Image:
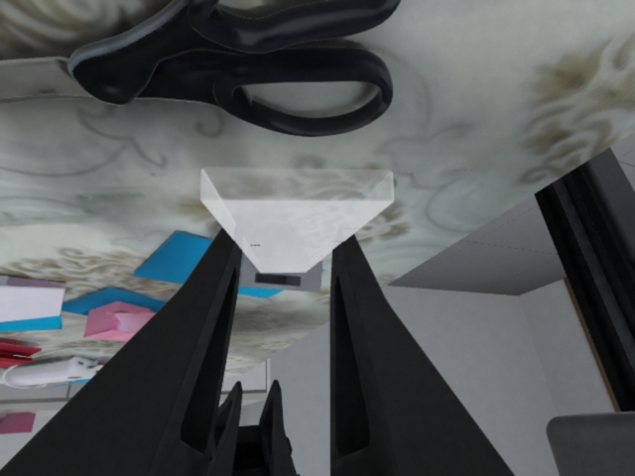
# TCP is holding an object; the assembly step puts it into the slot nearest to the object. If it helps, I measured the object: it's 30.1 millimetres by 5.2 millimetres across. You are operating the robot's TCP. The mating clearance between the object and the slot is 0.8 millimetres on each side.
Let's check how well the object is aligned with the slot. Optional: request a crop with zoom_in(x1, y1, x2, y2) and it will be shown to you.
zoom_in(200, 160, 410, 370)
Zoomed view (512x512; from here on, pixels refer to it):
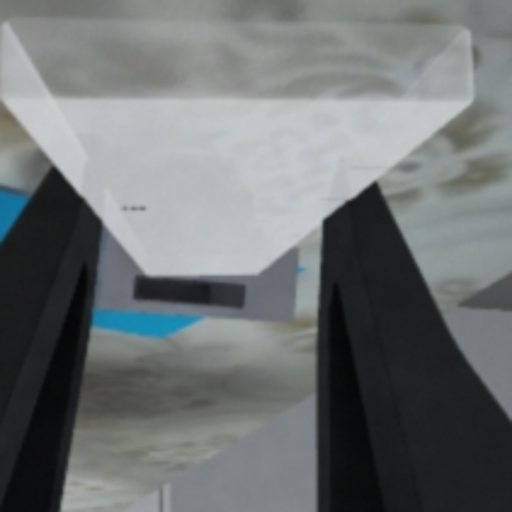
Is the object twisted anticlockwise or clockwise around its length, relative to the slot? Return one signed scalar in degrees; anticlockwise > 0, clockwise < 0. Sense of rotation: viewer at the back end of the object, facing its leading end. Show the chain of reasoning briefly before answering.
Across its leading end, its midline runs from (146, 266) to (258, 265)
Matched to the slot, that would run from (146, 261) to (258, 270)
So it's rolled about 5° anticlockwise
Final answer: 5
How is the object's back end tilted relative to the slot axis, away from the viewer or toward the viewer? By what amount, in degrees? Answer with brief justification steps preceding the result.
Leading end at (202, 266)
50 mm back along its center line: (205, 250)
If it were straight, that would be at (268, 265)
The difference has a component of 60.0 px toward the viewer
At about 4.35 px/mm, that's 60.0 / 4.35 = 13.8 mm
Its back end leans asin(13.8 / 50) = 16° that way, so its leading end points away from the viewer
Final answer: 16° toward
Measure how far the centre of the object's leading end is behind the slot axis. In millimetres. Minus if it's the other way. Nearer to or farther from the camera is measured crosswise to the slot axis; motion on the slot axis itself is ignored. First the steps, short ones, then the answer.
Leading end at (202, 266), slot at (190, 292)
Gap along the axis ≈ 5.2 mm
Pushed straight in, it lands at (197, 266)
Its miss has a component of 5.1 px away from the viewer
Scale that way ≈ 3.5 px/mm
Offset = 5.1 / 3.5 = 1.5 mm
Final answer: 1.5
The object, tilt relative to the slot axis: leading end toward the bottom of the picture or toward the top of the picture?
Down
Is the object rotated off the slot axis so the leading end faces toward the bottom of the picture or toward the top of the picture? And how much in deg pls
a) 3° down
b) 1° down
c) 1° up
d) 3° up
a
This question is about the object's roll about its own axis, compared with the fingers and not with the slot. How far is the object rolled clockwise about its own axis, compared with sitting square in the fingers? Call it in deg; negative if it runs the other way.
-5
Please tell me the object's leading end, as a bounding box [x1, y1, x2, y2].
[146, 256, 258, 276]
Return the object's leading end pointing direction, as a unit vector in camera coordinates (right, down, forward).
[-0.10, 0.15, 0.98]
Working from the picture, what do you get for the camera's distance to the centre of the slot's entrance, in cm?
25.0 cm
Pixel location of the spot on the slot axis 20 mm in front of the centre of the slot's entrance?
(212, 294)
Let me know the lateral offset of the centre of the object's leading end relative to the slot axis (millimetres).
7.4
